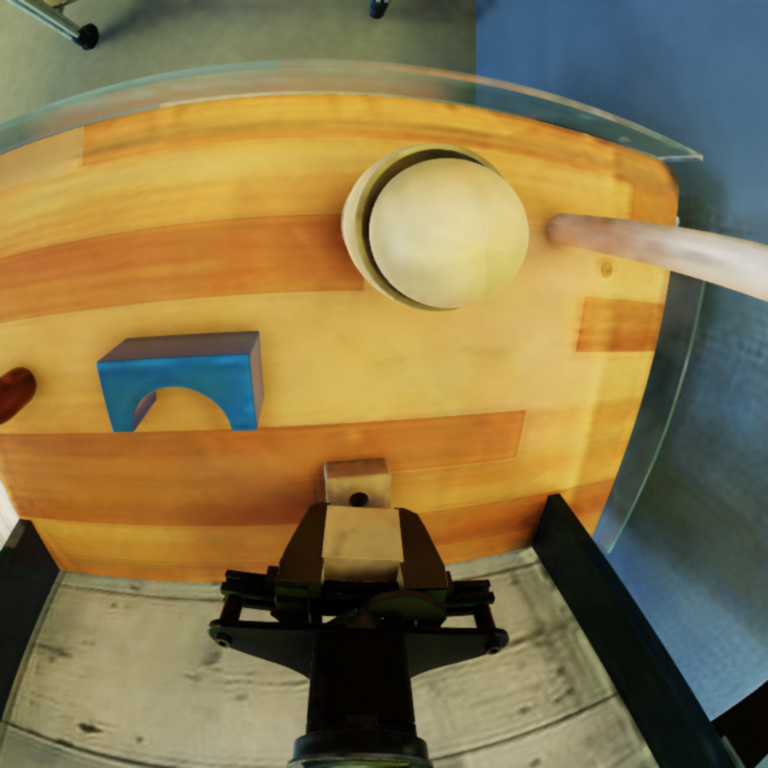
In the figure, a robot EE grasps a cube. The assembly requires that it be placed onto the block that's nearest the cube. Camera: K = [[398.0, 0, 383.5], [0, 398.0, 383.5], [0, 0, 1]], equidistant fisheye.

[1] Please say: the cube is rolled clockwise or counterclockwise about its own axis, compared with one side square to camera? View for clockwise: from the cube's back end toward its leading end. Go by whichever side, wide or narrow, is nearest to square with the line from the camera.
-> clockwise

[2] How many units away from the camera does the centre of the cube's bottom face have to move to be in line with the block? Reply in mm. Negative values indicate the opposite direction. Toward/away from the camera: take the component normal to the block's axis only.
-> -2.4

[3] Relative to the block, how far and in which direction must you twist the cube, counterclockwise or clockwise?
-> Twist it 4° counterclockwise.

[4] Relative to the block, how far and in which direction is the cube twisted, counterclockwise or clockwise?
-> It's twisted 4° clockwise.

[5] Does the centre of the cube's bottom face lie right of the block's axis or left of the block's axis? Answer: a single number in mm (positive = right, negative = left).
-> -2.0

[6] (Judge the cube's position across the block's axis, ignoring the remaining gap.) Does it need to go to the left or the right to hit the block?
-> right

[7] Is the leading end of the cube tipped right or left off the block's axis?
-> right

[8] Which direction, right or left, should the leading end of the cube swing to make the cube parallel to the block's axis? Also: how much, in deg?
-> 8° left

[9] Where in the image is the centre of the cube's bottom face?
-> [360, 531]

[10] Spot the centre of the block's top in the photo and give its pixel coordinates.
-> [359, 501]

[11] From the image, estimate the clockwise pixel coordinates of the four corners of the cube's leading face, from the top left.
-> [327, 504], [398, 508], [390, 553], [326, 550]

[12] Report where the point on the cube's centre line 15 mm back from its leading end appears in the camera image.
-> [360, 556]

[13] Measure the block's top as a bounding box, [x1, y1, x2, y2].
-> [325, 473, 392, 526]

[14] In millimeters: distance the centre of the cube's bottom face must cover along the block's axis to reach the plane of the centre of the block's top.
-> 17.1 mm

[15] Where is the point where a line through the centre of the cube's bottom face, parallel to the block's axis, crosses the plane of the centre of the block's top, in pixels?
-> [355, 505]
